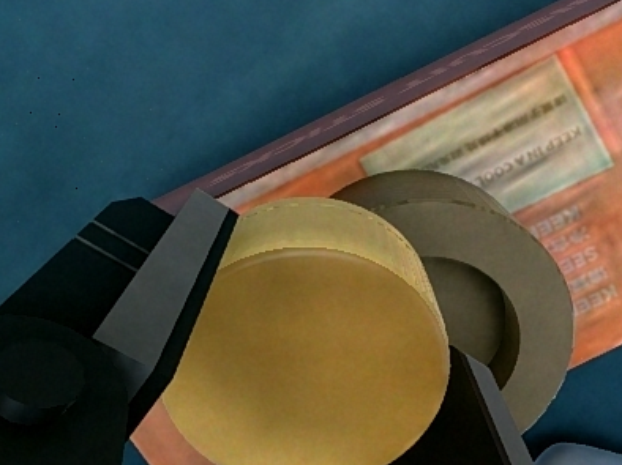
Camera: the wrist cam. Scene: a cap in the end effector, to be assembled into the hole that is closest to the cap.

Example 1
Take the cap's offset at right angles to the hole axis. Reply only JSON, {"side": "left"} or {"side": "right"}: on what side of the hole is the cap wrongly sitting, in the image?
{"side": "left"}

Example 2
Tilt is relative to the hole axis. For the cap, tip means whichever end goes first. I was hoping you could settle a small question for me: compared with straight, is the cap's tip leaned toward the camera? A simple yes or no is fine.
Yes

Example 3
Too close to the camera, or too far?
Too close.

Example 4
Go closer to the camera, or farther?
Farther.
